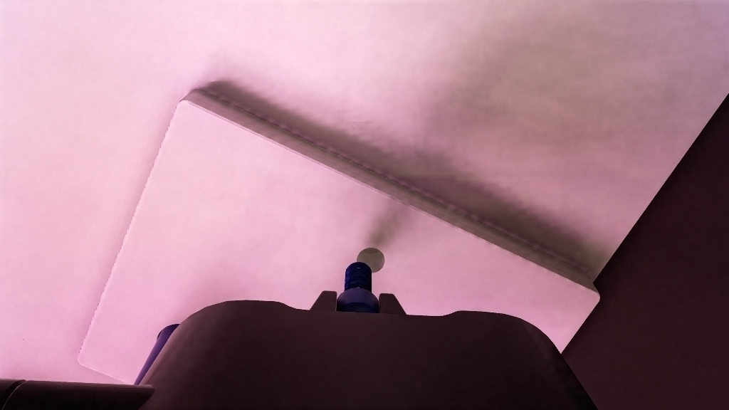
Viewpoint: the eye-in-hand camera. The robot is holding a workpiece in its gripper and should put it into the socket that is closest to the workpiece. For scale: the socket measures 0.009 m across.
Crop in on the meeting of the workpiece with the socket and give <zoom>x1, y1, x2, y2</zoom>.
<zoom>310, 220, 410, 320</zoom>
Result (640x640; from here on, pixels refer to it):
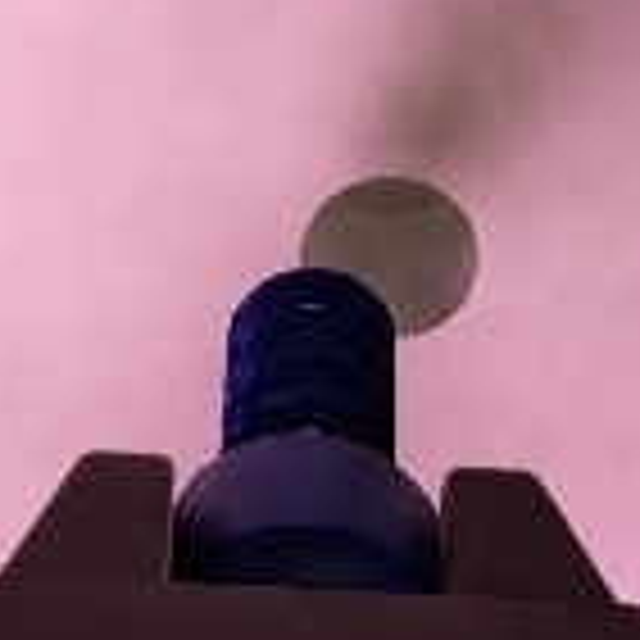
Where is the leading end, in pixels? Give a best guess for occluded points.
(311, 336)
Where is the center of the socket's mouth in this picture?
(390, 259)
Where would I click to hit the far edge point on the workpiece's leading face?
(310, 411)
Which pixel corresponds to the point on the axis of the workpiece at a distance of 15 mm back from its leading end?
(303, 491)
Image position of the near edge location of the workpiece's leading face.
(312, 260)
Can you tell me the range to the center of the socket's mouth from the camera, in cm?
21.3 cm
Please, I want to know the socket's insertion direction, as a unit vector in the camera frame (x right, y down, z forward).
[0.01, -0.38, 0.93]
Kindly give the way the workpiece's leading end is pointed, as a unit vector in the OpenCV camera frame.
[0.02, -0.38, 0.93]
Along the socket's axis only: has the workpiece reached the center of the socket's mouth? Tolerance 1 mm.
No
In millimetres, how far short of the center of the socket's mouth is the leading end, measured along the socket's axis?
9 mm
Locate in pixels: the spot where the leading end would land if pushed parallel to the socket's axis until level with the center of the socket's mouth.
(314, 257)
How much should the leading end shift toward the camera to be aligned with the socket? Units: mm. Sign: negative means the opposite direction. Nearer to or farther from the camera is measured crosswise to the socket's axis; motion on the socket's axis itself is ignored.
0
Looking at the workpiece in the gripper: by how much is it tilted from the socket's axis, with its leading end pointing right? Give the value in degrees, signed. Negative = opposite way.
+1
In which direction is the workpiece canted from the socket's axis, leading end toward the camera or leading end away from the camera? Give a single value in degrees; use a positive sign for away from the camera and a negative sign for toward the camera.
0
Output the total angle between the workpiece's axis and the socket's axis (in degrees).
1°
